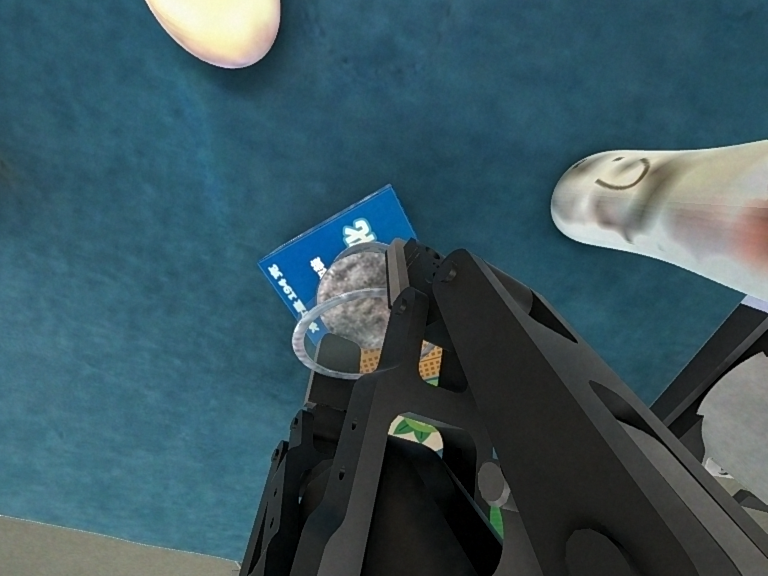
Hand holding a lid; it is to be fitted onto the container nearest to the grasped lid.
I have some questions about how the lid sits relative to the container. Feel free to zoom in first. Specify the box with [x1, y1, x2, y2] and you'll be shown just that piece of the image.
[210, 190, 470, 450]
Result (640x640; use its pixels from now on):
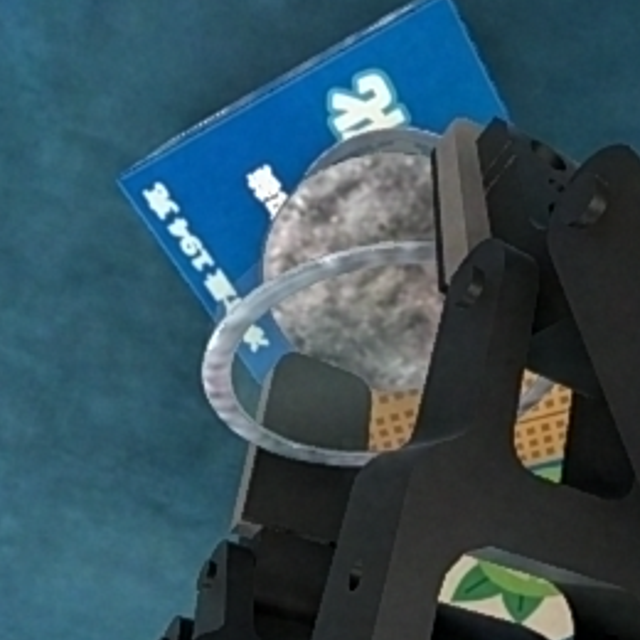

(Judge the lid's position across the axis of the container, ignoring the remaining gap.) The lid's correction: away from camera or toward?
Away from the camera.

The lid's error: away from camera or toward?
Toward the camera.

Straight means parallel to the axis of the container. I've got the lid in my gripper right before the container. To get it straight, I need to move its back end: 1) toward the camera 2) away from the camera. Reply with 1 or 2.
1

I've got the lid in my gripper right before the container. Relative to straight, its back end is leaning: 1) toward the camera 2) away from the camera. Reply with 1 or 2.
2

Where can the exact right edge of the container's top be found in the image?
(525, 291)

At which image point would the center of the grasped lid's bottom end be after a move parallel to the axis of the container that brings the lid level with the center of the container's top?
(397, 263)

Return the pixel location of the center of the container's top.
(393, 279)

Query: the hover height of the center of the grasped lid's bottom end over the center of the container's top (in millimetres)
35

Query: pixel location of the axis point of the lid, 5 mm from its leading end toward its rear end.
(394, 369)

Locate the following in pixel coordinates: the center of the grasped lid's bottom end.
(390, 345)

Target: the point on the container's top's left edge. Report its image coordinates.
(259, 267)

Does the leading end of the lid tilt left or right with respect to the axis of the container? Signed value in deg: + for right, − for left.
-11
